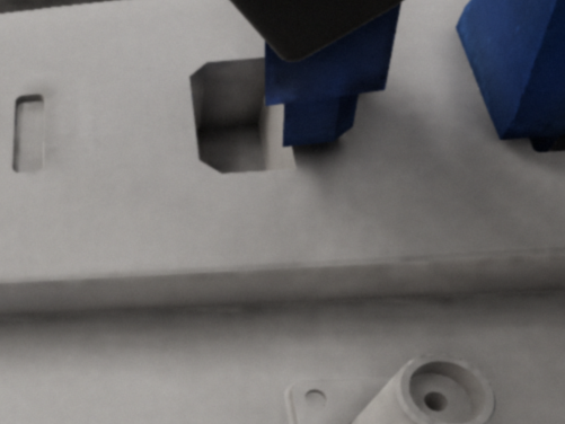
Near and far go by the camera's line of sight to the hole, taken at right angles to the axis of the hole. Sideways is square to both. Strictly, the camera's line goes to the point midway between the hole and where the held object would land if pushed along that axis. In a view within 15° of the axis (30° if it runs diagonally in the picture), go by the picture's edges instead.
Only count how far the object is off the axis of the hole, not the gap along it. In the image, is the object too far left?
No

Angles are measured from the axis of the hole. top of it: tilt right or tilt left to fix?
right

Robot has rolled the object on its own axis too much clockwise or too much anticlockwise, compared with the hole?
clockwise

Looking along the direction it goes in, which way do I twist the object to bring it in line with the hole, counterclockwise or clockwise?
Twist it 9.8° counterclockwise.

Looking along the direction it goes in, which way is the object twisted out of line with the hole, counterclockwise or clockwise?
It's twisted 9.8° clockwise out of line.
